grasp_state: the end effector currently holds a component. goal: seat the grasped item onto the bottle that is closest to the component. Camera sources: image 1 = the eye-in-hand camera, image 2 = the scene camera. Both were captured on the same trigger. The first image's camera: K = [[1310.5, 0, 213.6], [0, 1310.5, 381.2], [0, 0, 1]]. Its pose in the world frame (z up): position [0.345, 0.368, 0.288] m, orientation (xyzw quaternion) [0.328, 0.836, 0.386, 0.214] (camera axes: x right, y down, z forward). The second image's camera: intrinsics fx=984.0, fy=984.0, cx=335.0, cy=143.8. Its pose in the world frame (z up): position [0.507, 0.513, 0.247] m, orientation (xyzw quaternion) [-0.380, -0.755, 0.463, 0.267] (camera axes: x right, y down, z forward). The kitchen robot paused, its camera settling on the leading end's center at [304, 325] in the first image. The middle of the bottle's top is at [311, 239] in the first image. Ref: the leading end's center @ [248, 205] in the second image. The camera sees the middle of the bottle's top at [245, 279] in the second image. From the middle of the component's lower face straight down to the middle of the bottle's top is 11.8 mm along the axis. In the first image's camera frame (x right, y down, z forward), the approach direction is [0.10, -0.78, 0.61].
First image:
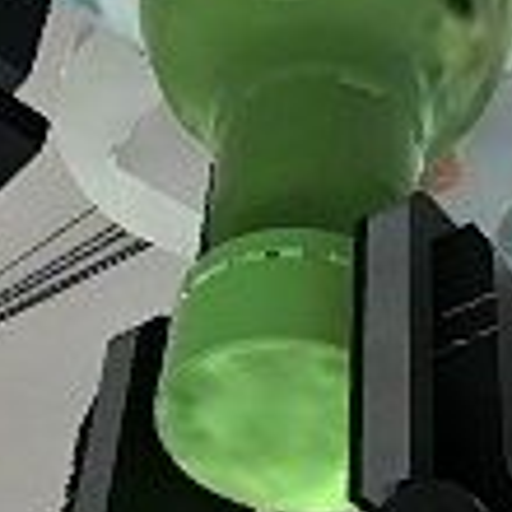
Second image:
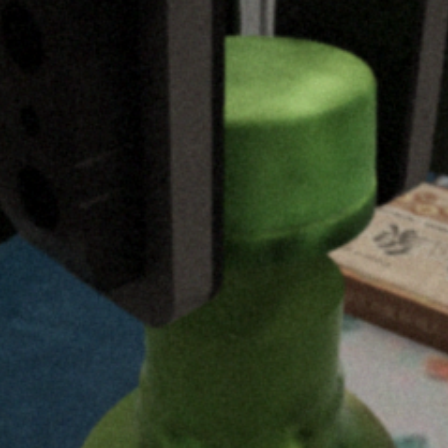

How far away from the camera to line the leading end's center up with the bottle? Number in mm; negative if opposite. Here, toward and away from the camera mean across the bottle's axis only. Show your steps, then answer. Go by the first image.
The first image: leading end at [304, 325], bottle at [311, 239]
The second image: leading end at [248, 205], bottle at [245, 279]
Let g be the gap along the axis, d the offset away from the first image's camera, and s the offset to the right in the first image
s ≈ 0.0 mm
In the first image it looks 9.9 mm out along the axis: 0.72 g + 0.7 d = 9.9
In the second image it looks 8.8 mm out along the axis: 0.83 g - 0.55 d + 0.05 s = 8.8
Solving: g = 11.9 mm, d = 1.9 mm
Answer: -1.9

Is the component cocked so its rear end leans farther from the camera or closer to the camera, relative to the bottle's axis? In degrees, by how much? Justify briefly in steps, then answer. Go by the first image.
If it were straight, the component would be seen about 49° from end-on
It's seen about 47° from end-on
Its rear end leans 49 - 47 = 2° closer to the camera, so its leading end points farther from the camera
Answer: 2° closer

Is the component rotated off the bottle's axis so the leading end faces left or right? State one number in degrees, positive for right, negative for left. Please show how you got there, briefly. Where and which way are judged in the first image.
Leading end at [304, 325]
10 mm back along its center line: [295, 390]
If it were straight, that would be at [298, 393]
The difference has a component of 3.4 px left
At about 9.06 px/mm, that's 3.4 / 9.06 = 0.4 mm
Its rear end leans asin(0.4 / 10) = 2° that way, so its leading end points right
Answer: 2
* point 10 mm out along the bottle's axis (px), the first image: [306, 301]
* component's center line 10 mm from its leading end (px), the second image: [245, 127]
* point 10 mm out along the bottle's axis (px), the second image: [246, 210]
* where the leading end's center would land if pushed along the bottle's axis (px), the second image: [246, 288]
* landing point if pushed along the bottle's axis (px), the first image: [310, 250]
